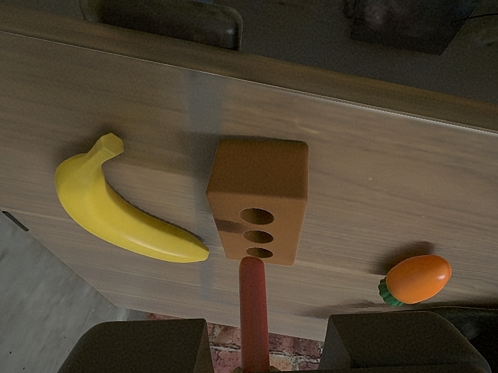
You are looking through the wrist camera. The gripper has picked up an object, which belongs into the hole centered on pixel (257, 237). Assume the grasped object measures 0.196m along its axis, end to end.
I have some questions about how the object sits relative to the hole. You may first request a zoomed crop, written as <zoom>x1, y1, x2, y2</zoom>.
<zoom>150, 153, 370, 373</zoom>
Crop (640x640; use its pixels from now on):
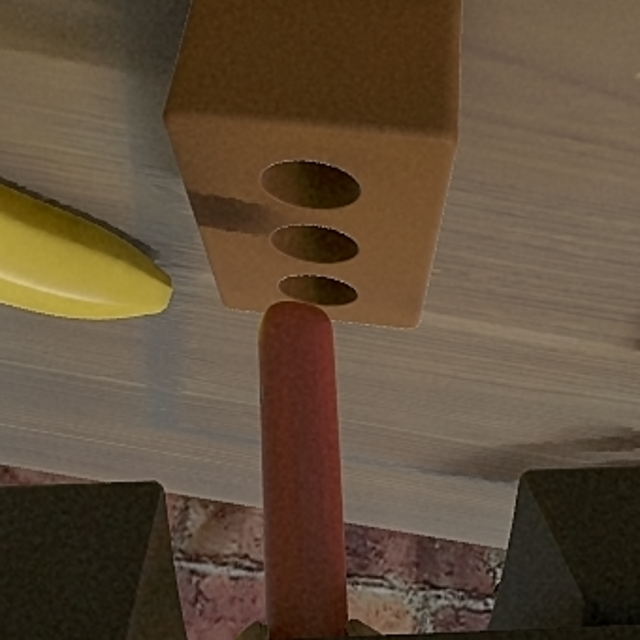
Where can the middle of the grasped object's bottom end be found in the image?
(294, 307)
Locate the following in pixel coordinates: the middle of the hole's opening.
(314, 245)
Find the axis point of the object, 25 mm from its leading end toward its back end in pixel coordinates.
(289, 432)
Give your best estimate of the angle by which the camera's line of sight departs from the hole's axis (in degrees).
65
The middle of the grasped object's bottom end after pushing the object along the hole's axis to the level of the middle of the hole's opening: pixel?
(305, 224)
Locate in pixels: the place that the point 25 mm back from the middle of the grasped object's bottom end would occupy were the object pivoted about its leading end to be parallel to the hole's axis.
(277, 434)
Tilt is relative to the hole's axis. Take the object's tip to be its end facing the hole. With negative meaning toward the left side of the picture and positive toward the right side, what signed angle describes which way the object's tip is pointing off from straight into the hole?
-5°
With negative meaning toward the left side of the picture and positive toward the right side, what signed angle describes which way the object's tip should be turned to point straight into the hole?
+5°
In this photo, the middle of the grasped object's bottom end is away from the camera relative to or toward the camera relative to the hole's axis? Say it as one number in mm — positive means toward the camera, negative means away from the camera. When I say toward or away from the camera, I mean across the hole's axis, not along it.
10.0
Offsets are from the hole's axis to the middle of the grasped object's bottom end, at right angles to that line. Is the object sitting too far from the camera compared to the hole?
No
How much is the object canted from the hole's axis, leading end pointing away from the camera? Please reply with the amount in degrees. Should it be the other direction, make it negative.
5
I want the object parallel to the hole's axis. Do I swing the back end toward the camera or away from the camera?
away
